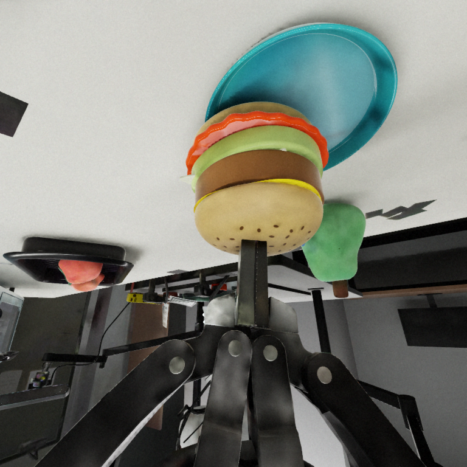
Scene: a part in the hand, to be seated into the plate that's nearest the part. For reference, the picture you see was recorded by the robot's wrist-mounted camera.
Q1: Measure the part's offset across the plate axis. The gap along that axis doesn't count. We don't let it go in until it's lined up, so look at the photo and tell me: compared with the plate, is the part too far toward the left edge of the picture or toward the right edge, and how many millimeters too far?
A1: Toward the left edge, 24.4 mm

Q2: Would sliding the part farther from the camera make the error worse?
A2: Yes

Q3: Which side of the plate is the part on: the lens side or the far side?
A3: the far side

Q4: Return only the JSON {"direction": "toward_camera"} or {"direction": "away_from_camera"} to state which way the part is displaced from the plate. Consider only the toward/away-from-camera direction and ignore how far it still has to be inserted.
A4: {"direction": "away_from_camera"}

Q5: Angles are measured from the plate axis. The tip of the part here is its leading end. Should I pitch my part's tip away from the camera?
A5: Yes.

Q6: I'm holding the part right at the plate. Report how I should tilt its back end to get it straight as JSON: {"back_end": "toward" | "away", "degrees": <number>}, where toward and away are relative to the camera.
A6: {"back_end": "toward", "degrees": 3}
